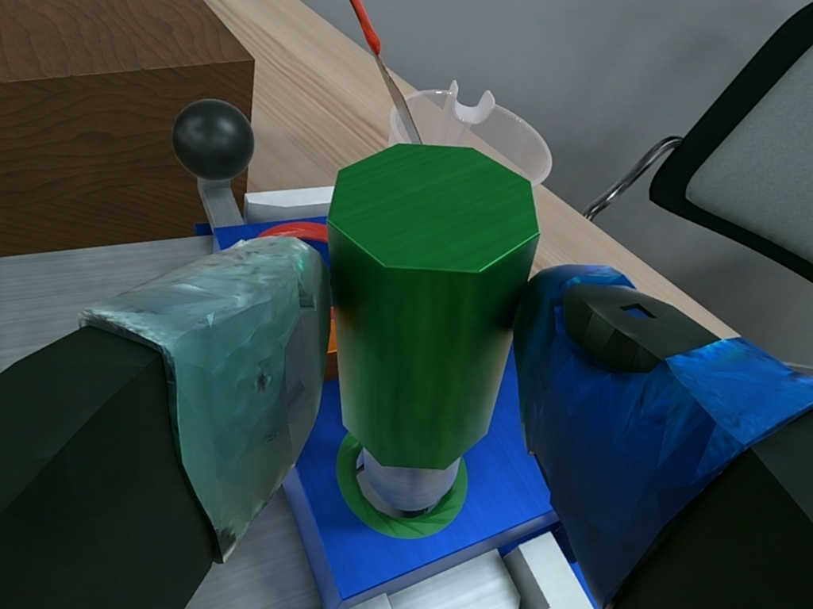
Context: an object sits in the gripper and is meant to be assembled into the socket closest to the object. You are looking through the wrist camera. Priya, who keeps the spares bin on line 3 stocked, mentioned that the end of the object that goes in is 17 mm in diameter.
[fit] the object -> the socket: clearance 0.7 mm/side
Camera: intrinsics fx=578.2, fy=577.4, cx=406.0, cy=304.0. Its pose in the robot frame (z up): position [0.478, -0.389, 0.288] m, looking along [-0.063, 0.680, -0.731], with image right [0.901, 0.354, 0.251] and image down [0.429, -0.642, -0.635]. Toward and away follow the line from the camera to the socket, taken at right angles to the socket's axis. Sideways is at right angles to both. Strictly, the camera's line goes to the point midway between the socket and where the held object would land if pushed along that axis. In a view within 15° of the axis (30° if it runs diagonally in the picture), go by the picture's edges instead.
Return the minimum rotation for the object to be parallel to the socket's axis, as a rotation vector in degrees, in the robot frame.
[-3, 12, 0]
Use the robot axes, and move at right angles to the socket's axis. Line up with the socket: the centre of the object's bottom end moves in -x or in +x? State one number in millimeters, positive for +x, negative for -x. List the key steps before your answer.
Move right ≈ -1.5 mm, along [0.99, -0.12, 0.00]
Move away from the camera ≈ 3.4 mm, along [0.12, 0.99, 0.00]
x: -1.5 × 0.99 + 3.4 × 0.12 = -1.1 mm
=> -1.1
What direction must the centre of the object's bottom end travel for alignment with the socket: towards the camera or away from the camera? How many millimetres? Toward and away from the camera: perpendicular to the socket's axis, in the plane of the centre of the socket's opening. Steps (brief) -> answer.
Bottom at (409, 474), socket at (403, 469)
Gap along the axis ≈ 6.1 mm
Pushed straight in, it lands at (401, 487)
Its miss has a component of 15.6 px towards the camera
Scale that way ≈ 4.62 px/mm
Offset = 15.6 / 4.62 = 3.4 mm
=> away, 3.4 mm
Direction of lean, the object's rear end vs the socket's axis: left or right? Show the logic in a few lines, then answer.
Bottom at (409, 474)
50 mm back along its center line: (426, 287)
If it were straight, that would be at (512, 306)
The difference has a component of 83.0 px left
At about 8.04 px/mm, that's 83.0 / 8.04 = 10.3 mm
Its rear end leans asin(10.3 / 50) = 12° that way, so its bottom points right
=> left
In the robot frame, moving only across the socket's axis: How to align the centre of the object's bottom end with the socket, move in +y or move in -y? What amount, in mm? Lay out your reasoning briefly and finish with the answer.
Move right ≈ -1.5 mm, along [0.99, -0.12, 0.00]
Move away from the camera ≈ 3.4 mm, along [0.12, 0.99, 0.00]
y: -1.5 × -0.12 + 3.4 × 0.99 = 3.5 mm
=> +y, 3.5 mm
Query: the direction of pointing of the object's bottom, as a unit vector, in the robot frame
[0.21, 0.05, -0.98]
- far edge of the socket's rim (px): (425, 433)
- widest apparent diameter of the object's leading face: 80 px
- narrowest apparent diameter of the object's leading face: 74 px
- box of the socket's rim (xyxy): [354, 425, 450, 519]
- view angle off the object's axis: 27°
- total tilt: 13°
